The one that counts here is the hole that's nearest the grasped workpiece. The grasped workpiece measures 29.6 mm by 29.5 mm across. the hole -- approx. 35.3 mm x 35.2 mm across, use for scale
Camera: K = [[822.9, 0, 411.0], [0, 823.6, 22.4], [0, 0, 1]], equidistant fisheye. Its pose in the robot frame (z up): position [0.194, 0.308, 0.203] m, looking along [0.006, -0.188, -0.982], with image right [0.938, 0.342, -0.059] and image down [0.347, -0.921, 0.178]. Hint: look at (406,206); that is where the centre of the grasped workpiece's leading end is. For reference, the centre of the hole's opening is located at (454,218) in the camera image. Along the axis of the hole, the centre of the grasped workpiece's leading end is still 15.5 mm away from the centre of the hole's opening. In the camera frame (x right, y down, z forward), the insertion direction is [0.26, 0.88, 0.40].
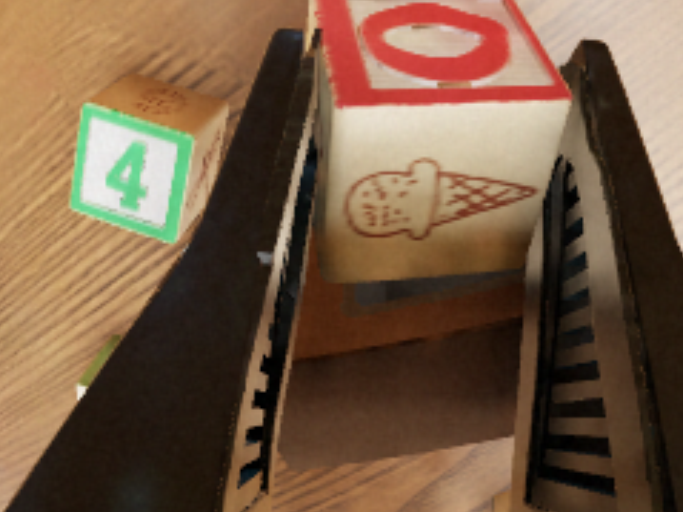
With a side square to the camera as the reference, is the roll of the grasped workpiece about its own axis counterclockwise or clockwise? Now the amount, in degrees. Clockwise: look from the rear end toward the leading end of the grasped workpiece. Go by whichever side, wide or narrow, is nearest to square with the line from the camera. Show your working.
Across its leading end, its midline runs from (309,210) to (499,200)
Square to the camera, that would run from (310,190) to (503,220)
So it's rolled about 18° counterclockwise
So: Counterclockwise, 18°

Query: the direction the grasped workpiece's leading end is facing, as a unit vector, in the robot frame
[0.19, -0.92, -0.33]

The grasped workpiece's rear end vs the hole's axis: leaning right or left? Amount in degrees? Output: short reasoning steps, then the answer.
Leading end at (406,206)
30 mm back along its center line: (433,37)
If it were straight, that would be at (348,31)
The difference has a component of 78.5 px right
At about 7.6 px/mm, that's 78.5 / 7.6 = 10.3 mm
Its rear end leans asin(10.3 / 30) = 20° that way, so its leading end points left
So: Right, 20°

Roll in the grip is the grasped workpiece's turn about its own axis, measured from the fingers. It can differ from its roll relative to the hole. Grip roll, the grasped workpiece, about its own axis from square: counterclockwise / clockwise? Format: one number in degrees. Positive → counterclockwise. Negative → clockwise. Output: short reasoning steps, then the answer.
Across its leading end, its midline runs from (309,210) to (499,200)
Square in the fingers, that would run from (308,197) to (502,213)
So it's rolled about 12° counterclockwise
So: 12

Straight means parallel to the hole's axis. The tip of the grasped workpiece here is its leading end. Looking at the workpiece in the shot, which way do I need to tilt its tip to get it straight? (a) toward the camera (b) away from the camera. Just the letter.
a

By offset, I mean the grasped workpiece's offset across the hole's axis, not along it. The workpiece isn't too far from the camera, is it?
No, it isn't.

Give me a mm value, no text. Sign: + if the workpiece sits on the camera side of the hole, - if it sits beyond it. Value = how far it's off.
13.7

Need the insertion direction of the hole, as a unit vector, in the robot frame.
[0.55, -0.80, -0.25]

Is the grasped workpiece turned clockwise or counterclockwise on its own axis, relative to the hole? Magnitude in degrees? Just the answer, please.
Counterclockwise, 10°

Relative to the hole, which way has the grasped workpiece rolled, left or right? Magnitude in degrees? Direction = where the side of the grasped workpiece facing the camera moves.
Right, 10°
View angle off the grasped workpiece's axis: 47°
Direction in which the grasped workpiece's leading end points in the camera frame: [-0.12, 0.86, 0.50]
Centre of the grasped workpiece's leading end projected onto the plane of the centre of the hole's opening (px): (431,279)
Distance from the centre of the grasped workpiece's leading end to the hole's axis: 15.3 mm
